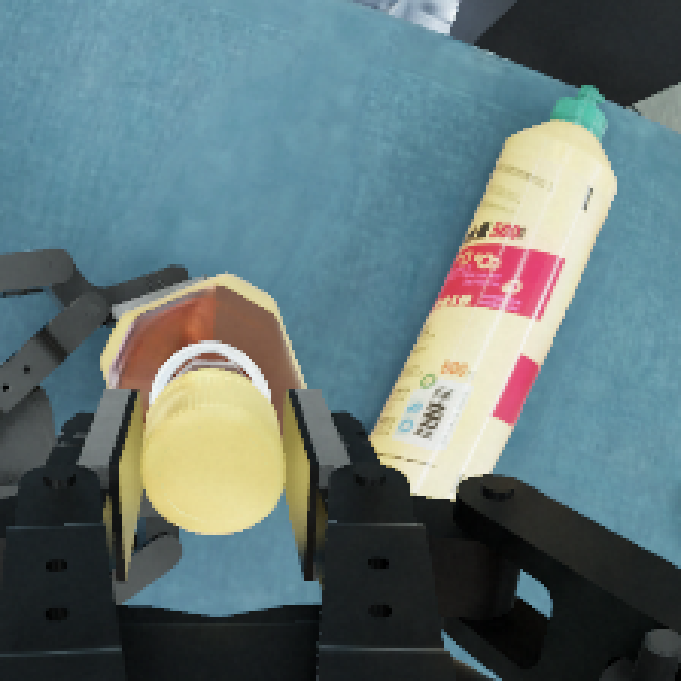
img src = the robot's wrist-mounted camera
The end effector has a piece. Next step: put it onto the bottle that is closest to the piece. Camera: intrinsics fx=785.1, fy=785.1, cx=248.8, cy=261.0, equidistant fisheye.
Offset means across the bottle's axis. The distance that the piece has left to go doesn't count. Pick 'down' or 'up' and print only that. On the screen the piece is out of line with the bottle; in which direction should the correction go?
up
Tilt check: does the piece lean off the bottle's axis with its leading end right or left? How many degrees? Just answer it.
0 degrees
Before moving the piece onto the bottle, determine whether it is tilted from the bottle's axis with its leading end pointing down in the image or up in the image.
up
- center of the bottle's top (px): (212, 416)
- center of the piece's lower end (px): (214, 432)
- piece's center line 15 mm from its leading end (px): (215, 463)
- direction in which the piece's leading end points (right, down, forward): [-0.06, -0.21, 0.97]
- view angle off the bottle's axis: 8 degrees
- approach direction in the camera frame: [-0.06, 0.05, 1.00]
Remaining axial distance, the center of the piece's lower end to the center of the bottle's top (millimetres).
Unclear from nearly end-on: roughly 0 to 10 mm. A look from the side would help.
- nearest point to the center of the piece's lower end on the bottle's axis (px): (212, 421)
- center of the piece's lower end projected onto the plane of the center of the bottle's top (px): (213, 427)
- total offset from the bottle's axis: 2 mm
